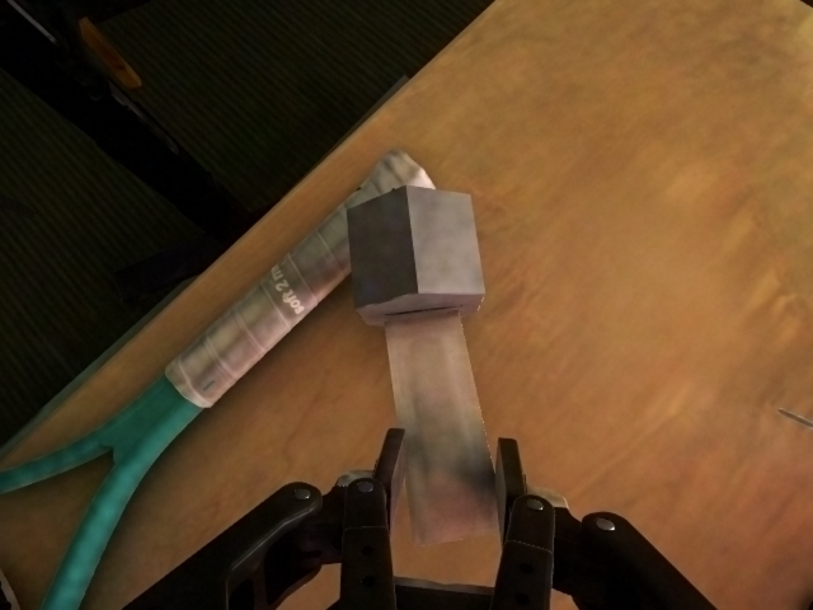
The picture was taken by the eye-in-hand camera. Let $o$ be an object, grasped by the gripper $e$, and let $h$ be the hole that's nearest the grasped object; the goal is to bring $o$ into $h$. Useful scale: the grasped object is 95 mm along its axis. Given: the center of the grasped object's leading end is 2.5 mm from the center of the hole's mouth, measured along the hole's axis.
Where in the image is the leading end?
[421, 315]
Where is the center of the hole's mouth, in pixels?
[420, 310]
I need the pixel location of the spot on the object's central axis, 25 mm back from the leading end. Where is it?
[429, 365]
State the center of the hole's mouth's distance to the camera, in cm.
21.9 cm
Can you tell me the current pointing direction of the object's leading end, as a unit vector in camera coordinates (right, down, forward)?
[-0.14, -0.87, 0.47]
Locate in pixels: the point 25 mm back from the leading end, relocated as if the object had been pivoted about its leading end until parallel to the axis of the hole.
[427, 368]
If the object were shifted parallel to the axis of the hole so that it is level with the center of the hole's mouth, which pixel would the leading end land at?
[420, 310]
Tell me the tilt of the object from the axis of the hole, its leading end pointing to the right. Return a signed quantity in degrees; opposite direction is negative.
-3
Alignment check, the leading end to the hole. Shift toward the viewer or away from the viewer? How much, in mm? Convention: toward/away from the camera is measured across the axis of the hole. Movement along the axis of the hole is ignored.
Can't tell exactly from this view: somewhere between 3.0 mm toward and 9.0 mm away. I'd look again from closer, or from another side.
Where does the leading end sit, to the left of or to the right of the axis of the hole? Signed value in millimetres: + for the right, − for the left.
-0.1
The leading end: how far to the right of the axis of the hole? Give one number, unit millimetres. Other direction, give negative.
-0.1
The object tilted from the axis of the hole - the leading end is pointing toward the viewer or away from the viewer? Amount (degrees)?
15 degrees away
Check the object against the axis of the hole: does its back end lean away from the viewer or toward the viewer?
Toward
